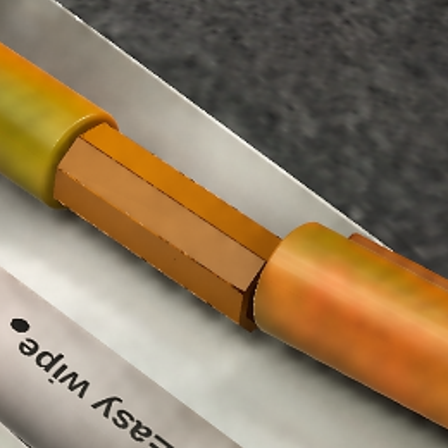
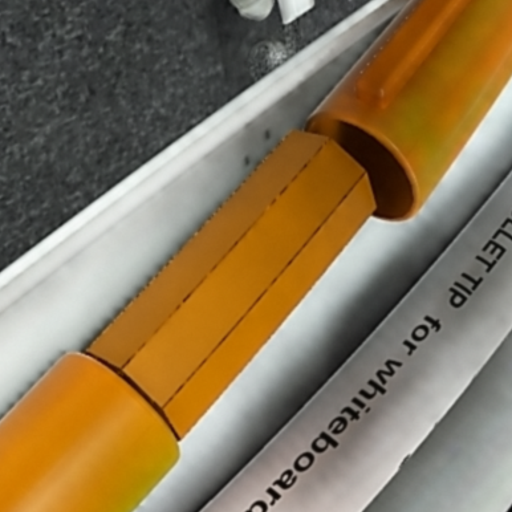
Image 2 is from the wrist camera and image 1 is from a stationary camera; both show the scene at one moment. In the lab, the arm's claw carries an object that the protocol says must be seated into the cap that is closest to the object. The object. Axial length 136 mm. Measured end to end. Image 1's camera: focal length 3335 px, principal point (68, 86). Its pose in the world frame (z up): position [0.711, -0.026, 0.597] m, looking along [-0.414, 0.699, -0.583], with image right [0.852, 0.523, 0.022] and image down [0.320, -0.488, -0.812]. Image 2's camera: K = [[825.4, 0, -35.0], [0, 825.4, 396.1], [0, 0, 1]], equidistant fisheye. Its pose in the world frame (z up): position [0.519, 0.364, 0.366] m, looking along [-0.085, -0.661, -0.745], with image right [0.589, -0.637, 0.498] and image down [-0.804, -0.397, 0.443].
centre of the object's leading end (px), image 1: (272, 290)
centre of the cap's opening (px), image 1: (289, 276)
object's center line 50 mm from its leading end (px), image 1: (15, 117)
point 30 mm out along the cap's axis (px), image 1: (119, 185)
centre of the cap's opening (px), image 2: (359, 170)
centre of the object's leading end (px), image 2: (326, 177)
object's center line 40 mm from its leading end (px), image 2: (98, 431)
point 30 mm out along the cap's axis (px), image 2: (195, 362)
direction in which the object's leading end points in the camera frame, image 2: [0.69, -0.71, 0.11]
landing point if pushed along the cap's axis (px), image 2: (336, 164)
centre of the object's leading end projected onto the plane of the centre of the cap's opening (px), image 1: (285, 297)
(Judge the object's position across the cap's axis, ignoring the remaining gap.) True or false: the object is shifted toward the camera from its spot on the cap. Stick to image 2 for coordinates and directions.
False
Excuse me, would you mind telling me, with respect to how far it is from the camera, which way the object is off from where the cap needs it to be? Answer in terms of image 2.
Too far from the camera
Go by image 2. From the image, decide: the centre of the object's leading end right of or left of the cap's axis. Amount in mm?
left, 2.3 mm
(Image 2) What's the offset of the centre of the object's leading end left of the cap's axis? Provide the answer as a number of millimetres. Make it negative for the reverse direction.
+2.3
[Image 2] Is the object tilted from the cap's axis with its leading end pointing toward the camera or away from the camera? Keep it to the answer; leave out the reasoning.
away
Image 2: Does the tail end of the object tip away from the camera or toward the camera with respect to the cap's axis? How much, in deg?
toward, 5°
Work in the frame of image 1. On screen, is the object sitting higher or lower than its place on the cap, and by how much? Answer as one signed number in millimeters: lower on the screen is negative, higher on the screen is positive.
-2.7 mm
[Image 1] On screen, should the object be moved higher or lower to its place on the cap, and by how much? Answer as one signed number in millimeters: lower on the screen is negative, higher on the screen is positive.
+2.7 mm
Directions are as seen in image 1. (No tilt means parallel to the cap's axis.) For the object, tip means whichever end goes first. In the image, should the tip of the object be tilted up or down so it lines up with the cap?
up
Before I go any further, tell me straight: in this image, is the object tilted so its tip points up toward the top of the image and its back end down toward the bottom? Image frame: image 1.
No
